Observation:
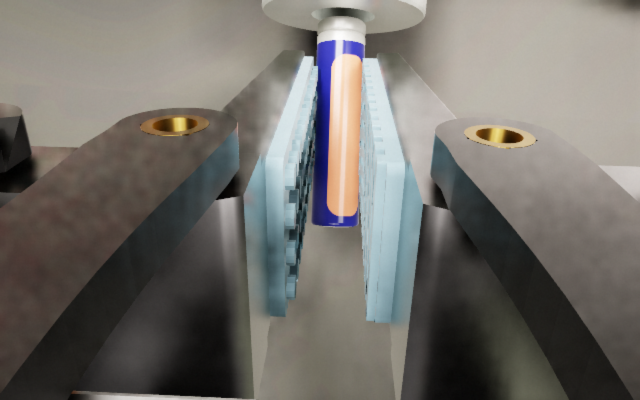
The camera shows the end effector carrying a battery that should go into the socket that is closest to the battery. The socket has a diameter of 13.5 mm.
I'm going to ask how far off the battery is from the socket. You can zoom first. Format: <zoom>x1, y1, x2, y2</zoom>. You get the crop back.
<zoom>220, 0, 450, 230</zoom>
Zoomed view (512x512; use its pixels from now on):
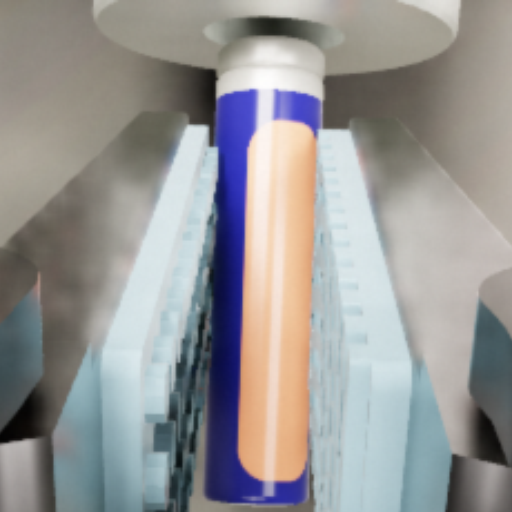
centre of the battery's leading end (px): (271, 40)
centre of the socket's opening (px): (273, 35)
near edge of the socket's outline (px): (275, 16)
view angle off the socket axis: 76 degrees
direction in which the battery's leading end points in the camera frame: [0.03, -1.00, -0.03]

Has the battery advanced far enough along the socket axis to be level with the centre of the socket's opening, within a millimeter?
yes
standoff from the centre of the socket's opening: 0.5 mm
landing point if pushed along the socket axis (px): (271, 35)

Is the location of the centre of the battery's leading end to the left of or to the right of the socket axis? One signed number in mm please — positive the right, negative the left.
-0.2

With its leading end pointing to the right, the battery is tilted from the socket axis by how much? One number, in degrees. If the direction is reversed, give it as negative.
-1

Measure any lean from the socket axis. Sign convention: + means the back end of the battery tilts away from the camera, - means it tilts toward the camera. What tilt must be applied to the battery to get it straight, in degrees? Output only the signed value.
+4

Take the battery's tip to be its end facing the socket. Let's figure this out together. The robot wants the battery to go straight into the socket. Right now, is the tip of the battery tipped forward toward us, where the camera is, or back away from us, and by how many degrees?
Back away from us, 4 degrees.
